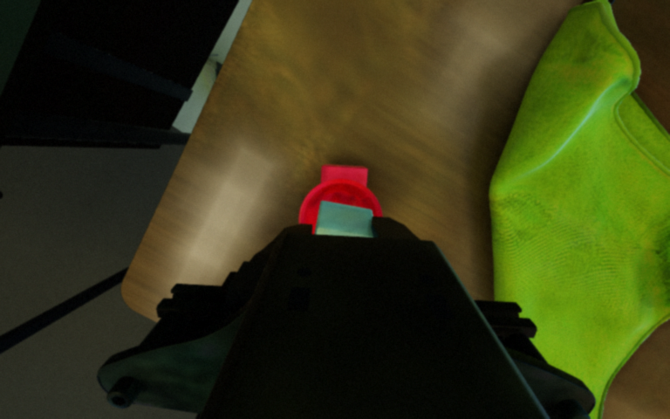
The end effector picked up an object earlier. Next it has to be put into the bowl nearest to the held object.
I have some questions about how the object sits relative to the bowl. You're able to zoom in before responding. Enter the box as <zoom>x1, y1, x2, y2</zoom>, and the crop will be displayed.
<zoom>280, 130, 430, 280</zoom>
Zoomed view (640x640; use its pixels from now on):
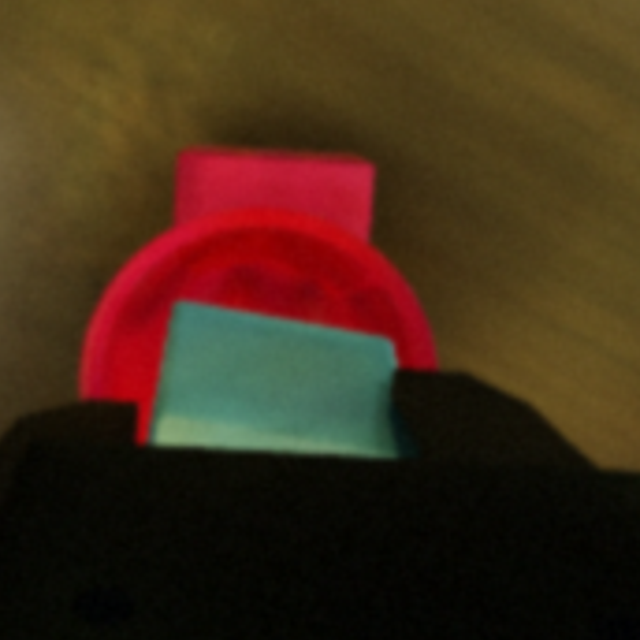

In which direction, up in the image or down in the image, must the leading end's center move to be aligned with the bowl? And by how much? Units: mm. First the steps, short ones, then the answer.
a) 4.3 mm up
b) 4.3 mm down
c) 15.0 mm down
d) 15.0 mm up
Leading end at (261, 411), bowl at (258, 387)
Gap along the axis ≈ 29.9 mm
Pushed straight in, it lands at (259, 354)
Its miss has a component of 32.2 px up in the image
Scale that way ≈ 7.45 px/mm
Offset = 32.2 / 7.45 = 4.3 mm
=> b

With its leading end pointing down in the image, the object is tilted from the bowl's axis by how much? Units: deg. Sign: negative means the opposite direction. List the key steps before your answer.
Leading end at (261, 411)
10 mm back along its center line: (261, 463)
If it were straight, that would be at (262, 437)
The difference has a component of 27.8 px down in the image
At about 9.71 px/mm, that's 27.8 / 9.71 = 2.9 mm
Its tail end leans asin(2.9 / 10) = 17° that way, so its leading end points up in the image
=> -17

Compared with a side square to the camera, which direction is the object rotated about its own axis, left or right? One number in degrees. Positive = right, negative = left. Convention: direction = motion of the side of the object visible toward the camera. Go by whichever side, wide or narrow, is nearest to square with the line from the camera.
12

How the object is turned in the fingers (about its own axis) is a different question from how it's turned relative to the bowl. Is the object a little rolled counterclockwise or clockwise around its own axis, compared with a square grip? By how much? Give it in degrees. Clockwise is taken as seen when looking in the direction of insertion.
8° clockwise
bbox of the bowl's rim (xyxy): [97, 226, 419, 540]
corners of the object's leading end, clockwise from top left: (174, 294), (393, 334), (340, 519), (137, 484)
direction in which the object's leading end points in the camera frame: [0.02, -0.46, 0.89]
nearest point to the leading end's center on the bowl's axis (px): (260, 450)
